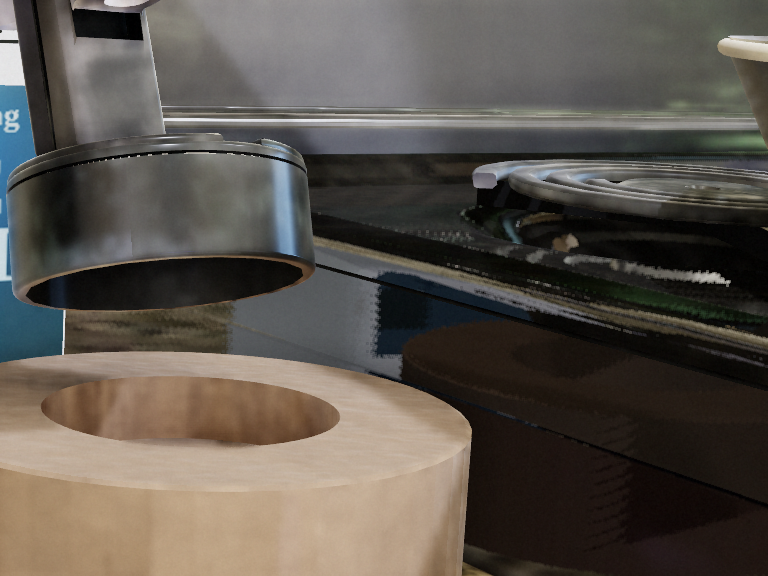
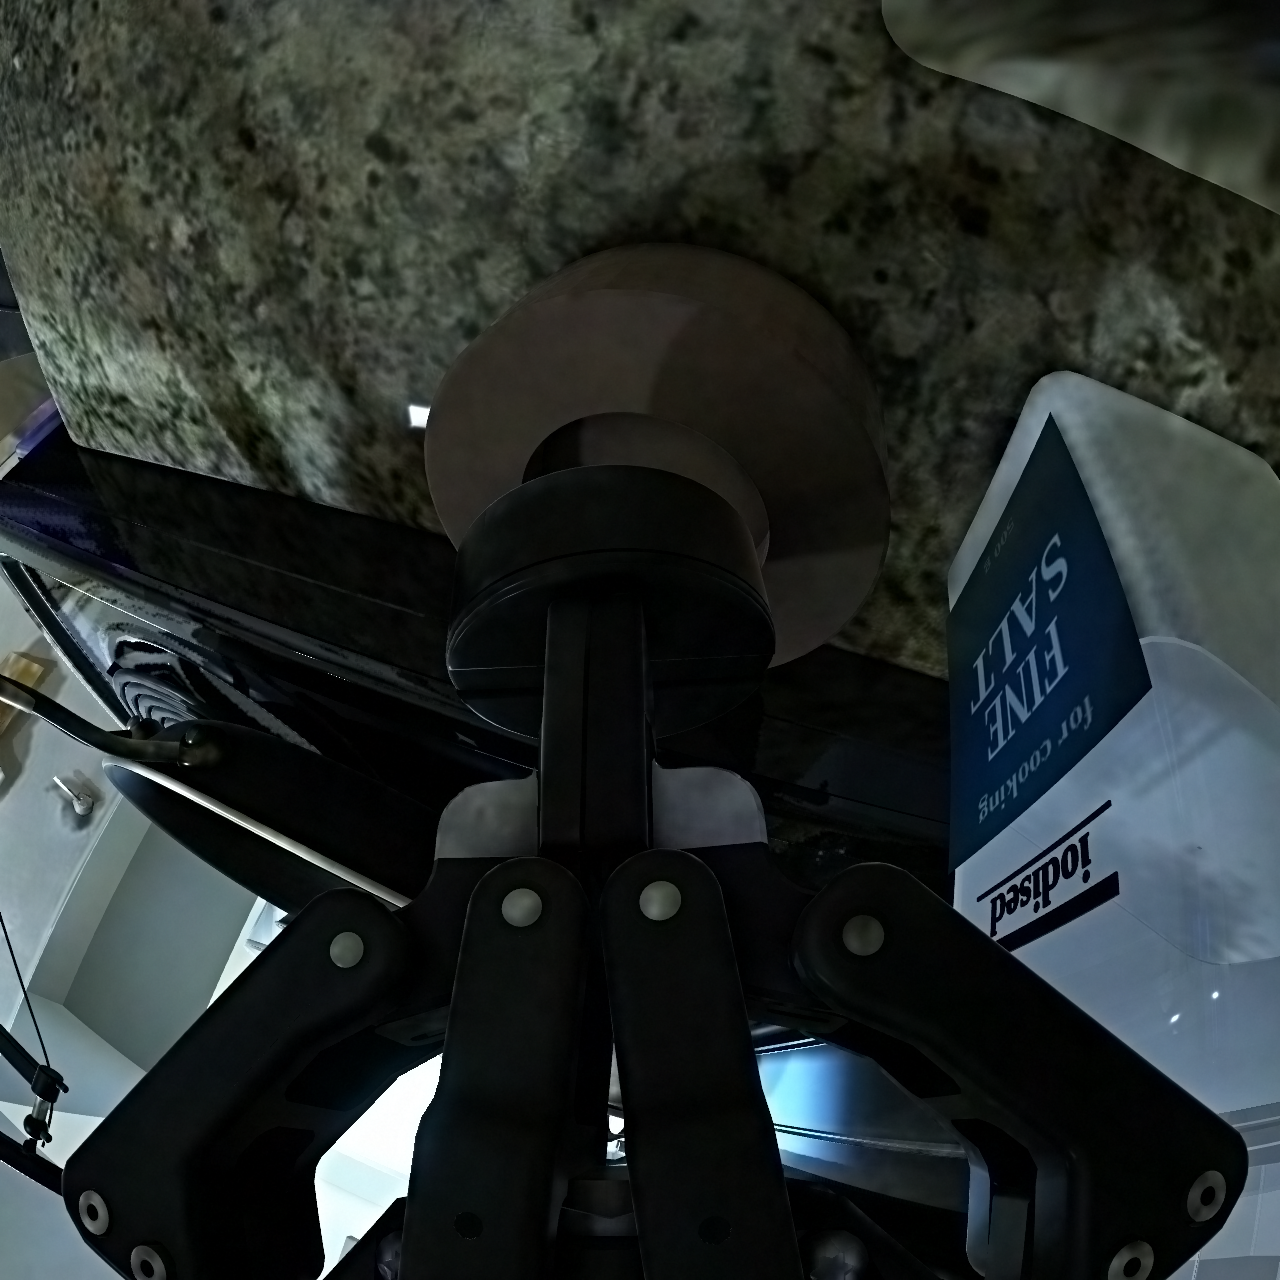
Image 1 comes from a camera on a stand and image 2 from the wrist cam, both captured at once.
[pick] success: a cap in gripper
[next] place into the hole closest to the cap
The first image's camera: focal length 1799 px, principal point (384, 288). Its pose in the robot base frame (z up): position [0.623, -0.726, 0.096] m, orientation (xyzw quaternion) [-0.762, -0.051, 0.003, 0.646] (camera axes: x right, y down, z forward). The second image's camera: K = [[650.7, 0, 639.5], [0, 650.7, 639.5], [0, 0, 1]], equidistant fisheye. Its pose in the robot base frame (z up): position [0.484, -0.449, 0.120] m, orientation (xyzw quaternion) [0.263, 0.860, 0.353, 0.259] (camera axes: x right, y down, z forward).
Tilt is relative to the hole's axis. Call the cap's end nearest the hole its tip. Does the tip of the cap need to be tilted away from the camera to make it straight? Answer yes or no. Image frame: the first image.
yes

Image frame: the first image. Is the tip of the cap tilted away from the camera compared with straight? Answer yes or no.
no

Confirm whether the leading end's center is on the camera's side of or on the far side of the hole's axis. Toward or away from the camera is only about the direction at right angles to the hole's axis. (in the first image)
Camera's side

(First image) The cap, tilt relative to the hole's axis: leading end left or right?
Right

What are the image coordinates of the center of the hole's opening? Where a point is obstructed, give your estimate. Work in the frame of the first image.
(192, 409)

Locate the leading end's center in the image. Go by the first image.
(166, 285)

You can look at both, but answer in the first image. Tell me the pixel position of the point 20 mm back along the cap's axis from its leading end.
(157, 179)

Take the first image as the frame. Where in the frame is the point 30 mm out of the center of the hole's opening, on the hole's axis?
(199, 252)

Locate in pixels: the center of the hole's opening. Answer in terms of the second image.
(640, 525)

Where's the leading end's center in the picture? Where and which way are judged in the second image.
(605, 575)

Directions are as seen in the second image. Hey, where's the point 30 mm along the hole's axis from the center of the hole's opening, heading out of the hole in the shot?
(599, 625)

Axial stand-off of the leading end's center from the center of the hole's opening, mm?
24 mm

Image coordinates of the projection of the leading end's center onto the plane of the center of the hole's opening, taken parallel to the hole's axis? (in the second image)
(640, 497)

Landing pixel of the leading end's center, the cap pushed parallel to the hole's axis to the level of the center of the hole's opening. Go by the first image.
(160, 414)
